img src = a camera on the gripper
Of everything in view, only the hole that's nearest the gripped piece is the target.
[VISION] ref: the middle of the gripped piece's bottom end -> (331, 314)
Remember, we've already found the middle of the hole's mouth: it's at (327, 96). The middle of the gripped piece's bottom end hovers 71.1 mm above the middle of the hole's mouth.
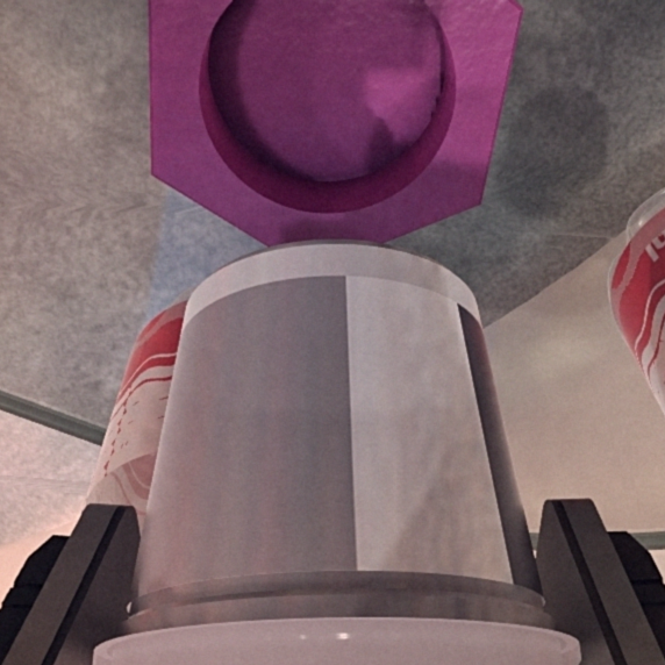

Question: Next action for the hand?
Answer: Tilt the gripped piece's back end 29 deg toward the camera, pivoting on its leading end. Shift the gripped piece 16.2 mm toward the camera. Then slide it straight in.
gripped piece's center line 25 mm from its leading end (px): (333, 446)
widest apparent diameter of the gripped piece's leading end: 282 px
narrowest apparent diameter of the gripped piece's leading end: 136 px
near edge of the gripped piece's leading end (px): (328, 236)
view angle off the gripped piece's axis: 62 deg
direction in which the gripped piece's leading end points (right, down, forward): [-0.01, -0.89, 0.45]
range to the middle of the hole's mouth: 21.1 cm
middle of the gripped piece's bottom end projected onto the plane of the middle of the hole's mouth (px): (327, 160)
